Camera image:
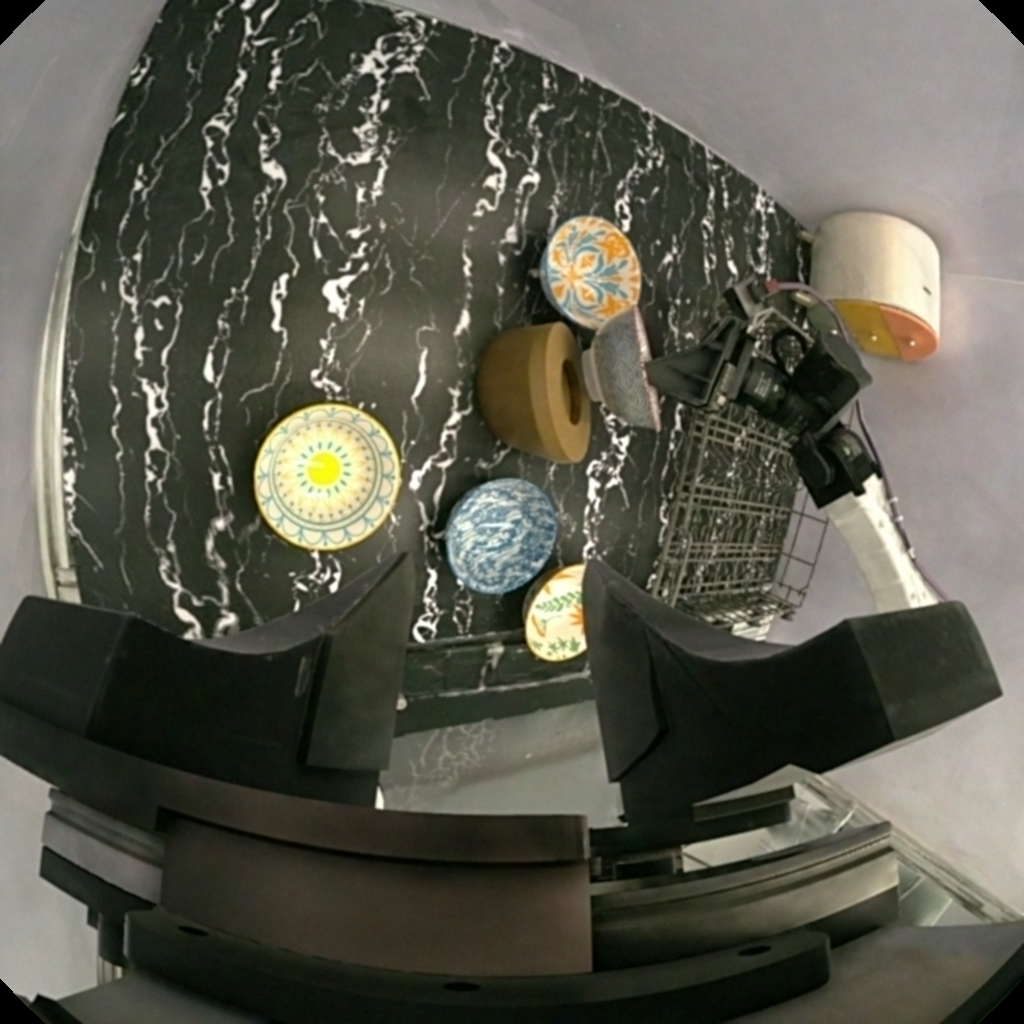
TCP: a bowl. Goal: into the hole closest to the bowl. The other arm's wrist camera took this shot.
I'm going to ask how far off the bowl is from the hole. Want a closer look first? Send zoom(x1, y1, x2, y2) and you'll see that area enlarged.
zoom(520, 290, 680, 450)
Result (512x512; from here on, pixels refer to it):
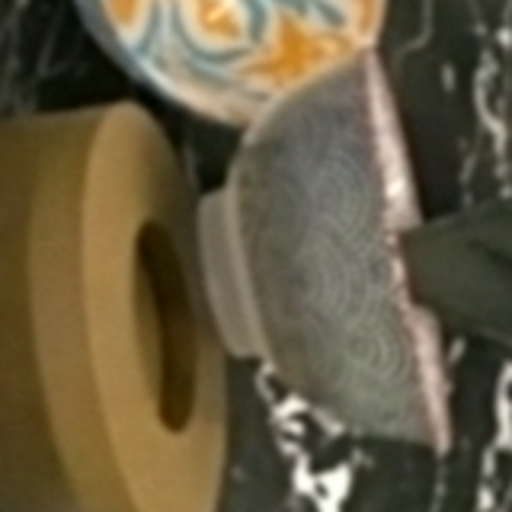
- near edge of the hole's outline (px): (132, 331)
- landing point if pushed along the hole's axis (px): (175, 281)
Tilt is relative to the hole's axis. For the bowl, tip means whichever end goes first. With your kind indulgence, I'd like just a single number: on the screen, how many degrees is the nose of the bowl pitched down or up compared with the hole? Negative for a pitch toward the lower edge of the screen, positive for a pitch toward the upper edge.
-3°
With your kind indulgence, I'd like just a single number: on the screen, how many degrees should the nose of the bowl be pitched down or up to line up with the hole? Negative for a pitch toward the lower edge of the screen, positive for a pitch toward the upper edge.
+3°
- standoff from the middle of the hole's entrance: 13.9 mm
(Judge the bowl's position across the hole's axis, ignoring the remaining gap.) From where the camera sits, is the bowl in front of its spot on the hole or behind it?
behind
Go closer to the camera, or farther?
Closer.
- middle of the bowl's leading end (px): (220, 275)
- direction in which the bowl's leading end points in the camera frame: [-0.92, 0.10, 0.38]
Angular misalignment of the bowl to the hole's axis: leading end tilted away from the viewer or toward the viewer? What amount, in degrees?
3° toward
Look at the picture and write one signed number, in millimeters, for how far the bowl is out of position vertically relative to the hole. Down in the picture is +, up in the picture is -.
-12.7 mm
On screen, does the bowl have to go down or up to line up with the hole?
Down
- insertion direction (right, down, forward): [-0.91, 0.03, 0.42]
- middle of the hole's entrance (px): (165, 326)
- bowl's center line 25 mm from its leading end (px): (302, 261)
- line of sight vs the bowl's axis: 79°
